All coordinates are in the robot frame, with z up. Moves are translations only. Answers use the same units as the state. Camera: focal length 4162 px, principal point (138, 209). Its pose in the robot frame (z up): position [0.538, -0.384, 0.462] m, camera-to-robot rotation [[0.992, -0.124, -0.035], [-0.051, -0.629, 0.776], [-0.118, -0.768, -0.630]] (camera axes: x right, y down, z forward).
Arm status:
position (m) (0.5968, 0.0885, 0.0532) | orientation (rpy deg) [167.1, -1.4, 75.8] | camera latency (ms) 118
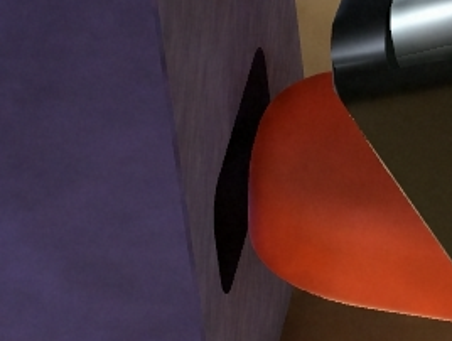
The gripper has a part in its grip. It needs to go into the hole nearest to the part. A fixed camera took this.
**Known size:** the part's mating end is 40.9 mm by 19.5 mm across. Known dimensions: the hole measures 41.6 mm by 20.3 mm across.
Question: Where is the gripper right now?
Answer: (0.5968, 0.0885, 0.0532)
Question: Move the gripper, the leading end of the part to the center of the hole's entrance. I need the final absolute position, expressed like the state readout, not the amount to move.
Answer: (0.5953, 0.0892, 0.0531)
